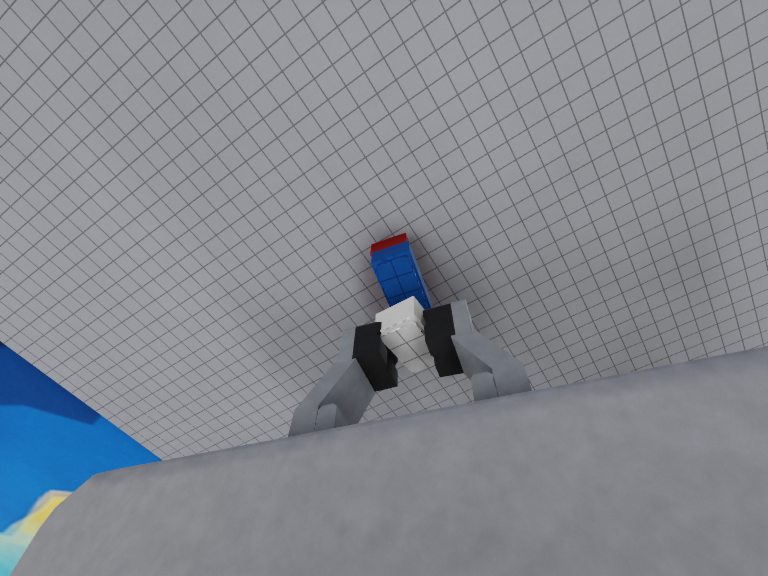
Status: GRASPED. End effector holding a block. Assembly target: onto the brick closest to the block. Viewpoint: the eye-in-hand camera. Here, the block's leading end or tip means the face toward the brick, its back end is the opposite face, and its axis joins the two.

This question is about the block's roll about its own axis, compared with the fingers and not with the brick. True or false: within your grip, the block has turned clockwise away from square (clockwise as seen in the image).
False

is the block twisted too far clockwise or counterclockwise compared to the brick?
counterclockwise

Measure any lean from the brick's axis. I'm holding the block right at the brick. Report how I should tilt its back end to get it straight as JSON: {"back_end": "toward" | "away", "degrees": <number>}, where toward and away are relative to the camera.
{"back_end": "toward", "degrees": 8.1}

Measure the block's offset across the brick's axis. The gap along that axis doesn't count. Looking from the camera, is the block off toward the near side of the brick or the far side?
Near side

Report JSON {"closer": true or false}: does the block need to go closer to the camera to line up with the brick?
{"closer": false}

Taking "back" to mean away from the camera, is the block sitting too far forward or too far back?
too far forward
